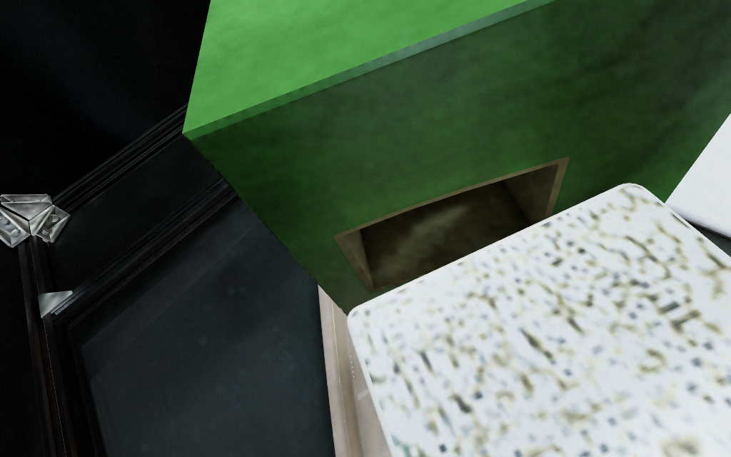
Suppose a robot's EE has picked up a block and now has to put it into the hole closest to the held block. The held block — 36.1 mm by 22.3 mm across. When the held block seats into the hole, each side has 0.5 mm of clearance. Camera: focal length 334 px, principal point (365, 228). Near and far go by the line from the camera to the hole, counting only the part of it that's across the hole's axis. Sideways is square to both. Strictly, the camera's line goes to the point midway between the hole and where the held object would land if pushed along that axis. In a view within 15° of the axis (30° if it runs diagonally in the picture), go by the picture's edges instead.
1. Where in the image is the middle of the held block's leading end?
(483, 282)
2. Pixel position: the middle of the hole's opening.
(451, 235)
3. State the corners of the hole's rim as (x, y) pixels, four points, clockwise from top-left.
(341, 233), (560, 159), (538, 237), (374, 289)
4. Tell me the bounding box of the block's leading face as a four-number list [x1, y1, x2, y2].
[341, 175, 634, 354]
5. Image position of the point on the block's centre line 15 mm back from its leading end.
(557, 394)
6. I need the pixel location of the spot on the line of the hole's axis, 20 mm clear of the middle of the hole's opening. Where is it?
(497, 336)
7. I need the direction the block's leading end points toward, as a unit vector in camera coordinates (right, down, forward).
[-0.34, -0.74, 0.58]
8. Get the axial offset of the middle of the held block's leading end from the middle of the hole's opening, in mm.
15.5 mm
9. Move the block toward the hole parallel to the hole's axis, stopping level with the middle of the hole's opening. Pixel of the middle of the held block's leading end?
(444, 200)
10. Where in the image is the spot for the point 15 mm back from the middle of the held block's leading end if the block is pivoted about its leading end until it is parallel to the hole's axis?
(539, 400)
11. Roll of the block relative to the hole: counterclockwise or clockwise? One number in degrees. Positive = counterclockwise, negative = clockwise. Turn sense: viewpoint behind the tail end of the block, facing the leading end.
-1
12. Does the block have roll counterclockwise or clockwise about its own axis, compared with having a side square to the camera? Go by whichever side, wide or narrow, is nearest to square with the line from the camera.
clockwise
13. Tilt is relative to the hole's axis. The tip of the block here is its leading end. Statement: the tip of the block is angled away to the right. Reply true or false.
false
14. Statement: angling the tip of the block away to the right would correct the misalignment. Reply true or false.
true
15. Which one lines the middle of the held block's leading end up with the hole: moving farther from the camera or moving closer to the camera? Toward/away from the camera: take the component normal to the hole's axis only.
farther
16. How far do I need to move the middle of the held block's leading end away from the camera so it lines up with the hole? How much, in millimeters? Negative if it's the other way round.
11.0
